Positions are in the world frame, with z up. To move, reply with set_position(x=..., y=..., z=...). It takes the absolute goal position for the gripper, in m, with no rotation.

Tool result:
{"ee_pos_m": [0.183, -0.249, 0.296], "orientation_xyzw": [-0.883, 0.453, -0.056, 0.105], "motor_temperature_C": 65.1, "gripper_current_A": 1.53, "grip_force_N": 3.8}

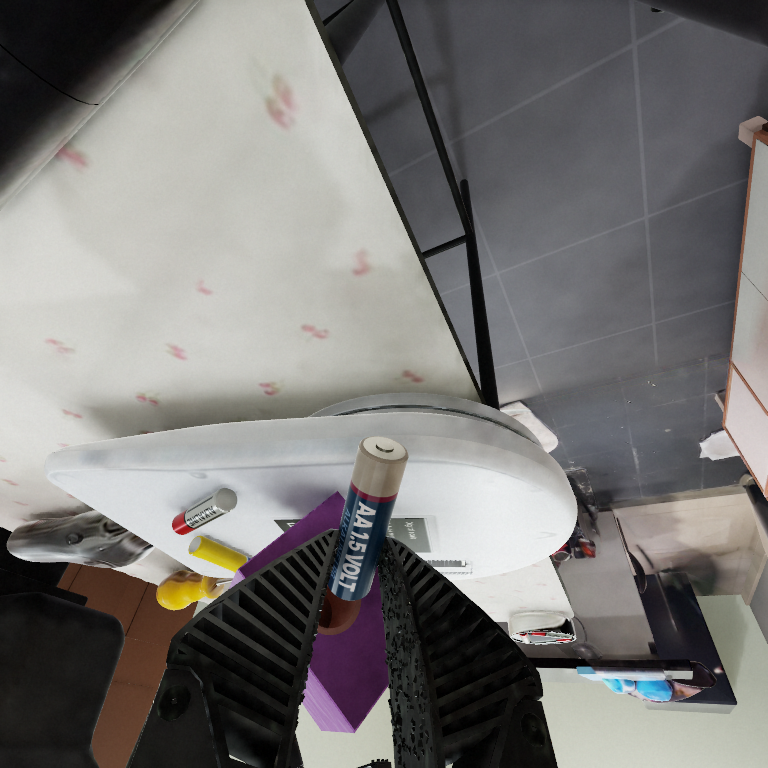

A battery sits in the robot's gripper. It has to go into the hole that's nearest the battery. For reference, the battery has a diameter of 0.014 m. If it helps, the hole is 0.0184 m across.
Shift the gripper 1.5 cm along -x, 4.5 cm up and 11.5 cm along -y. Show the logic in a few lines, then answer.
Now at [0.183, -0.249, 0.296]
Move by [-0.015, -0.115, 0.045]
x: 0.183 - 0.015 = 0.168
y: -0.249 - 0.115 = -0.364
z: 0.296 + 0.045 = 0.341
Final answer: set_position(x=0.168, y=-0.364, z=0.341)
